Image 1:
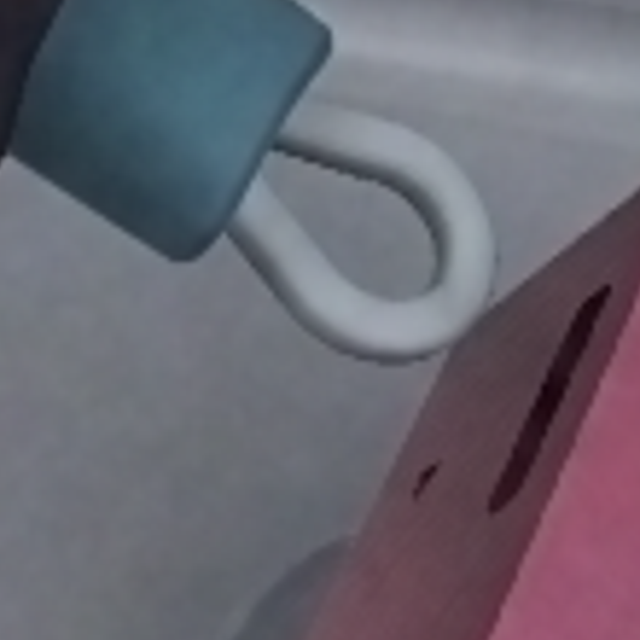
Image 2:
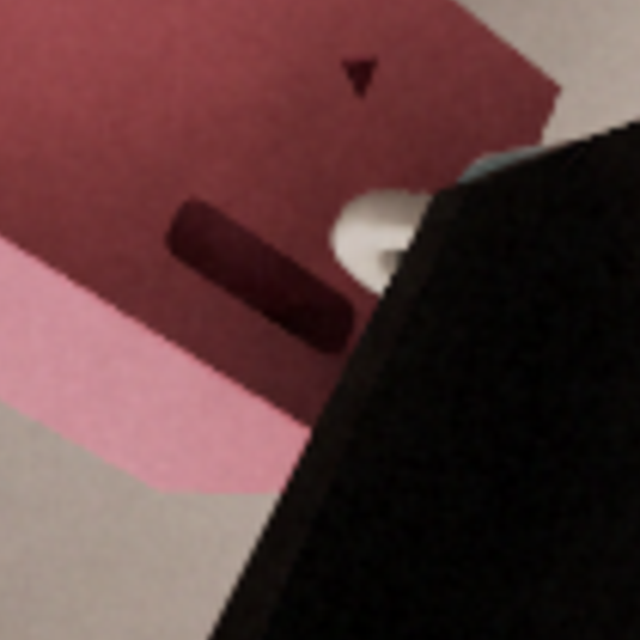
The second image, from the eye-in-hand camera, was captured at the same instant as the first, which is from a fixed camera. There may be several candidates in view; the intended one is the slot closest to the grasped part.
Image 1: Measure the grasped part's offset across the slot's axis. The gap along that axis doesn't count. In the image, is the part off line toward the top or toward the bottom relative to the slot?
Toward the top
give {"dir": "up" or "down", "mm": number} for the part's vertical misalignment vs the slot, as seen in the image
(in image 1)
{"dir": "up", "mm": 1.6}
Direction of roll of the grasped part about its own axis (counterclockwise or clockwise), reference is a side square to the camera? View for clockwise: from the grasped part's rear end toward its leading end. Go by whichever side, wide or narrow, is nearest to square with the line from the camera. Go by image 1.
Counterclockwise
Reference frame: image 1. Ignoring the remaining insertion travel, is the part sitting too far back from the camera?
Yes.
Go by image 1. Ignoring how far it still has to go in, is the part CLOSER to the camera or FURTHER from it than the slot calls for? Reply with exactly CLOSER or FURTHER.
FURTHER
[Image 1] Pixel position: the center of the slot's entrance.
(549, 396)
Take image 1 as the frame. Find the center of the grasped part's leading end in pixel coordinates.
(482, 311)
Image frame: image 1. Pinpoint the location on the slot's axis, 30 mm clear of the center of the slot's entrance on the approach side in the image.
(1, 25)
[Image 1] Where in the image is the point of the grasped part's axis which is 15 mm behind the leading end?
(224, 133)
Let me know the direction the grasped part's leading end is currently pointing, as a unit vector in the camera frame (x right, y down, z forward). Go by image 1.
[0.82, 0.55, 0.17]
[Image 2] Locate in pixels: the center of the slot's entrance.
(264, 278)
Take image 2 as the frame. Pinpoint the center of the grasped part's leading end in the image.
(372, 269)
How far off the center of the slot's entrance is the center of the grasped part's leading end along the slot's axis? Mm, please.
4.2 mm
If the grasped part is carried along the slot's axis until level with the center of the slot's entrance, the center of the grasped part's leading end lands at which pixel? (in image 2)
(323, 273)
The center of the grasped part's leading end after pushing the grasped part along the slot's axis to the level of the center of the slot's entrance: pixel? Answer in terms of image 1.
(551, 358)
